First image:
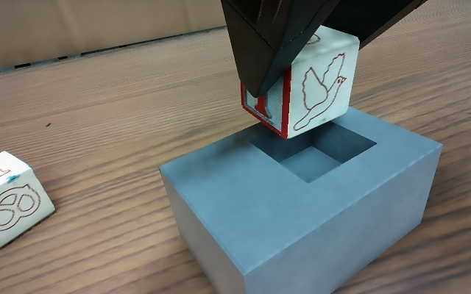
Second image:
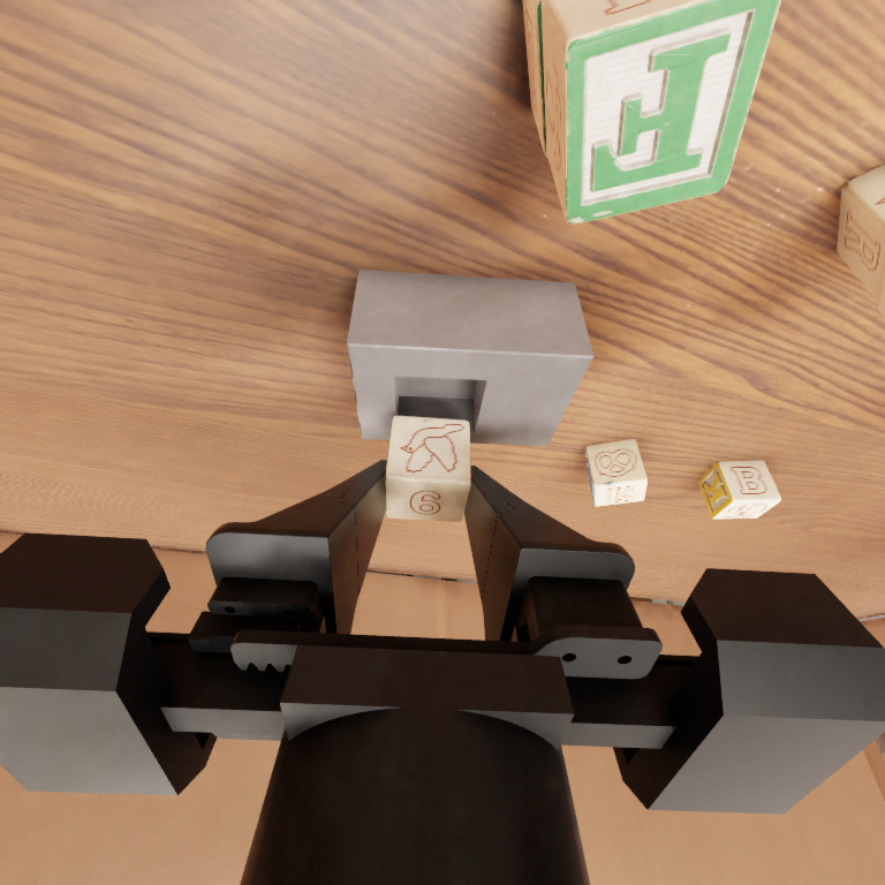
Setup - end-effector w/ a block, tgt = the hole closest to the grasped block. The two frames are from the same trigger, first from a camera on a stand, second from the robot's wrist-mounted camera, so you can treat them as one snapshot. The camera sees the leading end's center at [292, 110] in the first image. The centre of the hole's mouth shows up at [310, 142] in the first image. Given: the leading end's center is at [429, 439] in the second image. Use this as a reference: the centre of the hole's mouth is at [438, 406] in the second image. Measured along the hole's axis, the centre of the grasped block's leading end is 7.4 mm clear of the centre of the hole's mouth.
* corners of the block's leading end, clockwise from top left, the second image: [392, 413], [469, 418], [461, 462], [393, 458]
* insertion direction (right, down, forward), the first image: [0.12, 0.82, 0.55]
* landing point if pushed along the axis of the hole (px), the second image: [429, 425]
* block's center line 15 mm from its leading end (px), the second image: [427, 469]
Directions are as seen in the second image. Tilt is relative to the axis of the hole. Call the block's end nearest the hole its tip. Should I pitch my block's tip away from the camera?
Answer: No.
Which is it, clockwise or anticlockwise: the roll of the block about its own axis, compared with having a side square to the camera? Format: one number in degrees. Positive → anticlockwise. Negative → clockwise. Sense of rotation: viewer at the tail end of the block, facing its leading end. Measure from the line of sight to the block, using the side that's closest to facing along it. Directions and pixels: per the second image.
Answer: -1
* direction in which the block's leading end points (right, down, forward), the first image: [0.05, 0.80, 0.60]
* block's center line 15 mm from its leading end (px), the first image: [294, 76]
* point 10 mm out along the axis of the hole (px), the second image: [438, 426]
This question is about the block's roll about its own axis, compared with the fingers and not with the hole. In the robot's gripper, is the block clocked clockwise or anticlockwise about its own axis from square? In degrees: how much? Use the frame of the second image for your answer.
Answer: clockwise, 1°
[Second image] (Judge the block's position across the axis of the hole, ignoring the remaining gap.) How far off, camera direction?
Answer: 13.2 mm too far from the camera.
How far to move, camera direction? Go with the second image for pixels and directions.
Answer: 13.2 mm toward the camera.
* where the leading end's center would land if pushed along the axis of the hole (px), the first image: [292, 126]
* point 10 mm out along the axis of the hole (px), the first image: [310, 119]
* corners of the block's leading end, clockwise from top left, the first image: [240, 107], [296, 86], [347, 114], [287, 141]
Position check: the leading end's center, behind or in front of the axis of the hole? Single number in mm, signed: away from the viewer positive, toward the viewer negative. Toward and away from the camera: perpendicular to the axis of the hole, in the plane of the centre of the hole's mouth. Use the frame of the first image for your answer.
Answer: 11.8
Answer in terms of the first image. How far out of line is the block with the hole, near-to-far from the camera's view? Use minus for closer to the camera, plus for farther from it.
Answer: +11.8 mm
